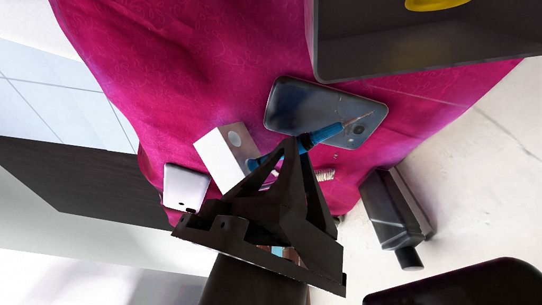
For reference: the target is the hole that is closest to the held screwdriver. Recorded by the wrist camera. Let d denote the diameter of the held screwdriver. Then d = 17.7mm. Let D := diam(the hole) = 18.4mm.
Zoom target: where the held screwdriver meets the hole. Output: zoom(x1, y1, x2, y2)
zoom(210, 110, 310, 210)
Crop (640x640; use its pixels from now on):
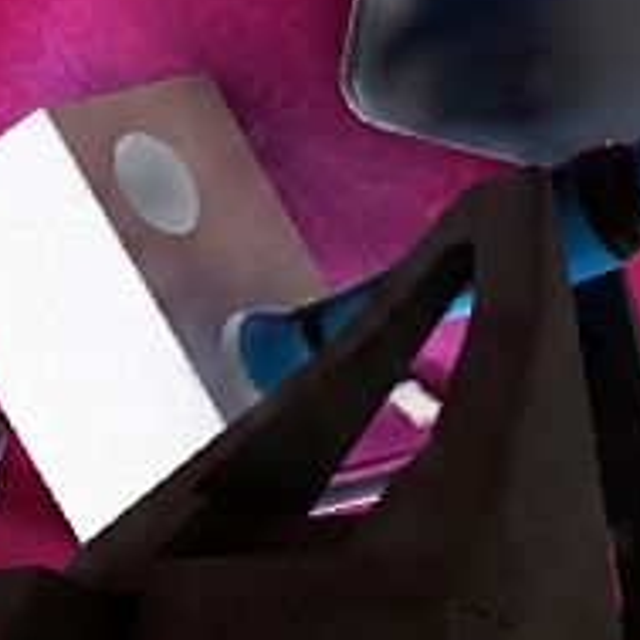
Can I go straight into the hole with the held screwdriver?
No. Move the held screwdriver 1.7 mm to the near side. Then guide it straight in.
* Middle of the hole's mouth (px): [260, 363]
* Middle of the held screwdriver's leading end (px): [272, 358]
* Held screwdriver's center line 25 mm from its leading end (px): [390, 304]
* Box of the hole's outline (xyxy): [221, 312, 297, 415]
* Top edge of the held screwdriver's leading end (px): [250, 310]
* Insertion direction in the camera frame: [-0.79, 0.40, 0.47]
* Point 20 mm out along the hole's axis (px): [353, 318]
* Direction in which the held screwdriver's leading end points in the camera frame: [-0.79, 0.37, 0.49]
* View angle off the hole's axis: 54.2 degrees
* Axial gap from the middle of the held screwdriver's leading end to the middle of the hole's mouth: 1.4 mm
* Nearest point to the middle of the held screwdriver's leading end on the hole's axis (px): [267, 360]
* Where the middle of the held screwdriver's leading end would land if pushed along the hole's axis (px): [266, 361]
